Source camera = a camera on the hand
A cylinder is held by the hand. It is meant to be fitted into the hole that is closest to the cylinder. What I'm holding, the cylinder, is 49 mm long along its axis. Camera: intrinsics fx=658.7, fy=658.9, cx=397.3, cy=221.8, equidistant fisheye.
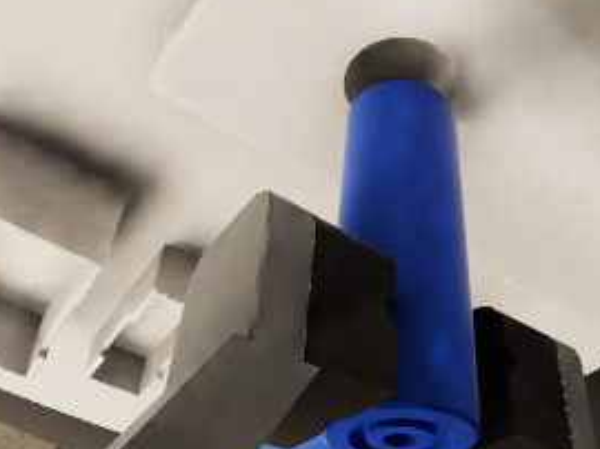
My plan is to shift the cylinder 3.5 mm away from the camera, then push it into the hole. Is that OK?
Not yet. That move goes the wrong way. Move the cylinder 3.5 mm toward the camera. Then slide it straight in.
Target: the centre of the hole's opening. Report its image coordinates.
(400,85)
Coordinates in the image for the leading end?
(401,121)
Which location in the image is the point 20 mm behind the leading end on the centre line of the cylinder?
(401,222)
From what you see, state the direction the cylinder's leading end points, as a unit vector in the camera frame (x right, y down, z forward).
[0.01, -0.74, 0.67]
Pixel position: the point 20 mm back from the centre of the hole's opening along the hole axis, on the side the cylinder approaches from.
(405,179)
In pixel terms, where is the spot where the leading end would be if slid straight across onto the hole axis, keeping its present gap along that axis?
(401,103)
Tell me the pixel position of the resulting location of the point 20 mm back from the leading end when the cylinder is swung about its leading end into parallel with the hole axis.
(406,223)
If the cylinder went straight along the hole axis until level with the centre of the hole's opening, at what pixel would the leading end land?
(400,103)
